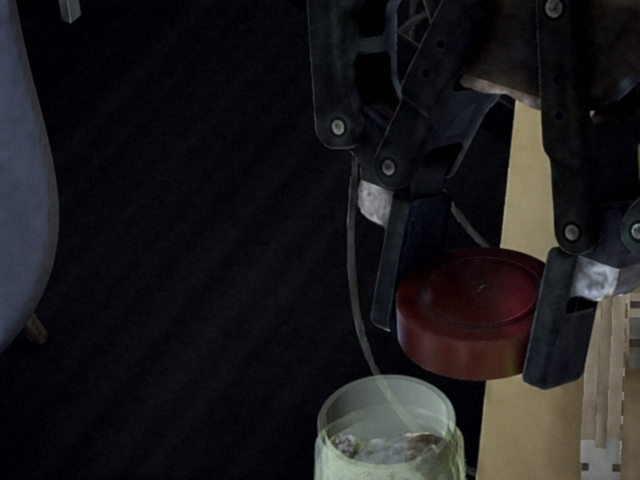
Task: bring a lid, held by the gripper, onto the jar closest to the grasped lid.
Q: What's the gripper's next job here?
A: Tilt the lid's tail end 6 degrees toward the viewer, pivoting on its lower end. Shift the lid 27.1 mm to the left and 2.6 mm away from the viewer. Then push it straight on.
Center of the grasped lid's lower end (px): (481, 330)
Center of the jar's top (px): (386, 421)
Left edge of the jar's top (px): (316, 424)
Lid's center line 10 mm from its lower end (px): (480, 300)
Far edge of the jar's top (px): (384, 374)
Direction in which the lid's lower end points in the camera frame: [0.05, 0.83, 0.55]
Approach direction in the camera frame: [0.06, 0.77, 0.63]
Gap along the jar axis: 34.0 mm
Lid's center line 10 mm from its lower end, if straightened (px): (480, 302)
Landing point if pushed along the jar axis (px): (484, 423)
